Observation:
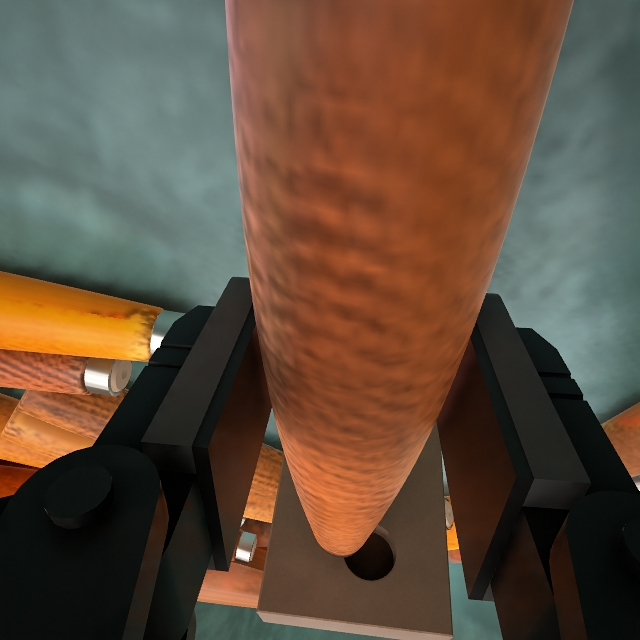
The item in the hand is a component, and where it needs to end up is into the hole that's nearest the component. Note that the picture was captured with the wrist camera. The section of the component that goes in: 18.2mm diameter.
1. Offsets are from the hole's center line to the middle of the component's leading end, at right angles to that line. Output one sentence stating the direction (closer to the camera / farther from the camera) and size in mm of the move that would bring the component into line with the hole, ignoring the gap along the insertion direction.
Move it 3.7 mm closer to the camera.

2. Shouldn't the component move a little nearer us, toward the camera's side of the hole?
Yes

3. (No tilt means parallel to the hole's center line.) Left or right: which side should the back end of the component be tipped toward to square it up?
Left

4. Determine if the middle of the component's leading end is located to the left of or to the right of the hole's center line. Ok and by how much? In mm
Left, 11.3 mm

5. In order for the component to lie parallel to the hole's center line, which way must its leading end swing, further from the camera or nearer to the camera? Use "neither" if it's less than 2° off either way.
Nearer

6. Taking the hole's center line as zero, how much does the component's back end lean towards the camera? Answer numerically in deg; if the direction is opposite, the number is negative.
4
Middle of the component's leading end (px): (340, 532)
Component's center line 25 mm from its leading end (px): (342, 514)
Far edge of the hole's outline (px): (371, 523)
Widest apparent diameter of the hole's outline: 58 px
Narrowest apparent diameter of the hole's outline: 53 px
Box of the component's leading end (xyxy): [317, 508, 363, 558]
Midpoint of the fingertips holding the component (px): (357, 355)

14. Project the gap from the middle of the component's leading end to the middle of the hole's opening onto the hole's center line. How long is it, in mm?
Can't tell exactly from nearly end-on: about 0 to 8 mm. A side view would help.
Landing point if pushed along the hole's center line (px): (340, 535)
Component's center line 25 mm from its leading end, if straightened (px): (340, 509)
